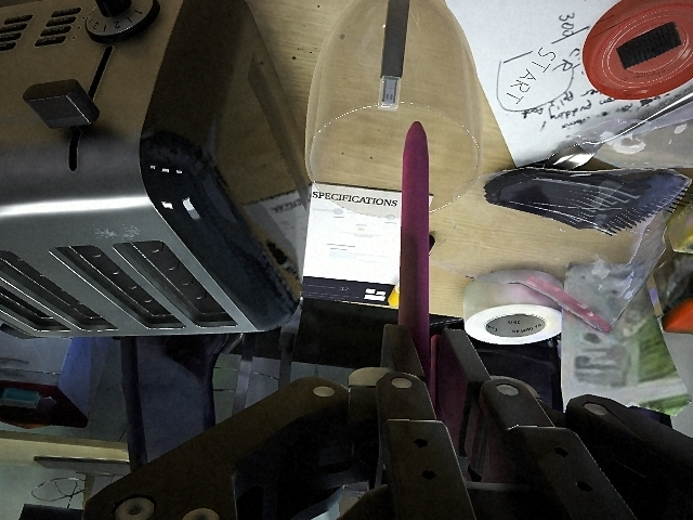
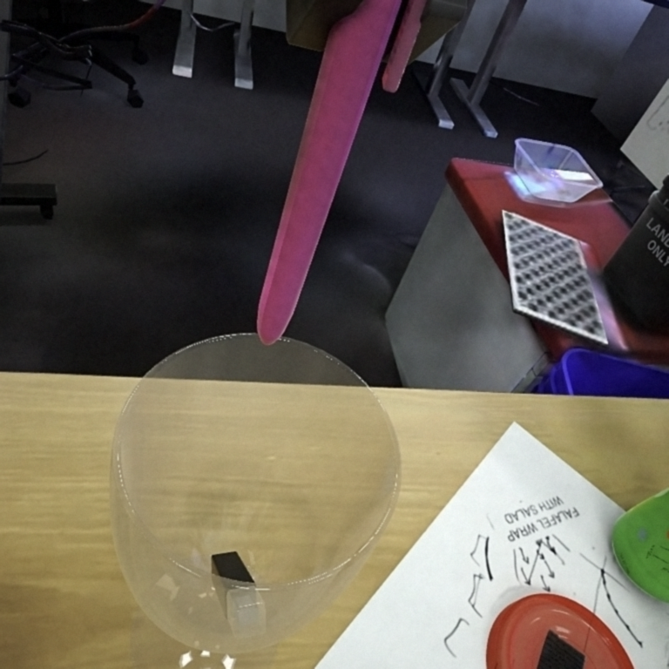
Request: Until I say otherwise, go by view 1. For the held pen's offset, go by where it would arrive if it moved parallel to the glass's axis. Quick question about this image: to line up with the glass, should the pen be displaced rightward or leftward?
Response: It should be displaced leftward.

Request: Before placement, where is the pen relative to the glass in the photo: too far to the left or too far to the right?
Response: It's too far to the right.

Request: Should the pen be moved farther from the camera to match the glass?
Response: Yes

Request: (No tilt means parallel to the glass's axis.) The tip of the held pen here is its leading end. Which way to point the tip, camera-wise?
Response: Away from the camera.

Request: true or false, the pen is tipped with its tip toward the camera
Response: true
